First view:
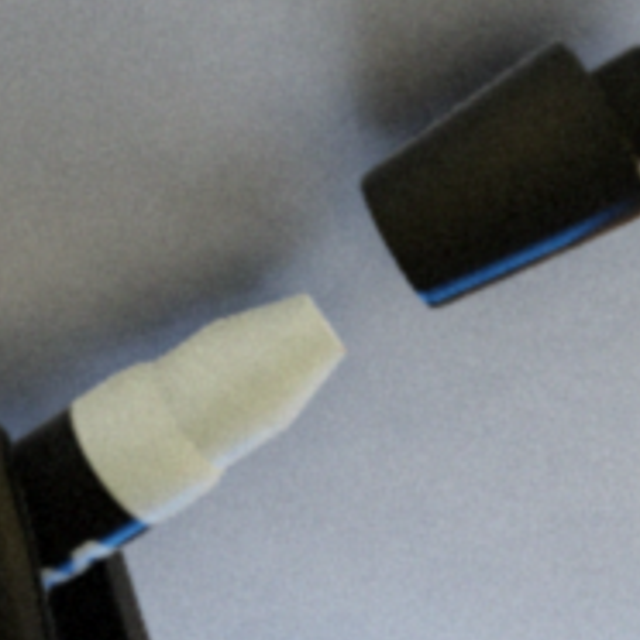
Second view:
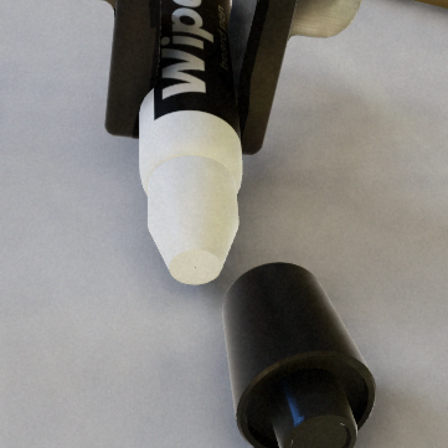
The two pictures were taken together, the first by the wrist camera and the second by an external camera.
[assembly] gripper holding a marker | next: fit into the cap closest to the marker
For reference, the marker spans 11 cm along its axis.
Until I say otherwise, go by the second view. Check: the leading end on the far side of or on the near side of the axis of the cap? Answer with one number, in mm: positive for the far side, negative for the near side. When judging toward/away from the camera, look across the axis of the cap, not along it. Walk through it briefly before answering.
The second view: leading end at (195, 267), cap at (273, 303)
The first view: leading end at (325, 323), cap at (401, 240)
Let g be the gap along the axis, d the offset away from the second view's camera, and s the offset to the right in the second view
s ≈ -9.7 mm
In the second view it looks 9.3 mm out along the axis: 0.63 g - 0.78 d - 0.04 s = 9.3
In the first view it looks 11.7 mm out along the axis: 0.99 g - 0.05 d + 0.14 s = 11.7
Solving: g = 13.1 mm, d = -0.8 mm
Final answer: -0.8
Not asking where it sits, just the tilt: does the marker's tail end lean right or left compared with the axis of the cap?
right
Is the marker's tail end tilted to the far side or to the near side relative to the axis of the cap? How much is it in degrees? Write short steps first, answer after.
Leading end at (195, 267)
50 mm back along its center line: (188, 75)
If it were straight, that would be at (158, 120)
The difference has a component of 39.8 px to the near side
At about 4.81 px/mm, that's 39.8 / 4.81 = 8.3 mm
Its tail end leans asin(8.3 / 50) = 10° that way, so its leading end points to the far side
Final answer: near side, 10 degrees
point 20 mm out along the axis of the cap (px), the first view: (233, 332)
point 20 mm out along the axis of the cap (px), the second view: (249, 231)
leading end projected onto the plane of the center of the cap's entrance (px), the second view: (208, 318)
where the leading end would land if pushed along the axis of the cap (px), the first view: (429, 266)
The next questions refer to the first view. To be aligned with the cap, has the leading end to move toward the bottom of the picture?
no
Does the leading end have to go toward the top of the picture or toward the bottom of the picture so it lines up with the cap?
up
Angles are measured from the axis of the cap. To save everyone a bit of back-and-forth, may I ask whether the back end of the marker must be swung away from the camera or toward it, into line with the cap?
Away
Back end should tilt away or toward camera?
away
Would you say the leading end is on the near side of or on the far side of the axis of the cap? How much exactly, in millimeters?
far side, 9.0 mm
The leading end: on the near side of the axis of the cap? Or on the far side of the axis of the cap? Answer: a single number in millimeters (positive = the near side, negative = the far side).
-9.0
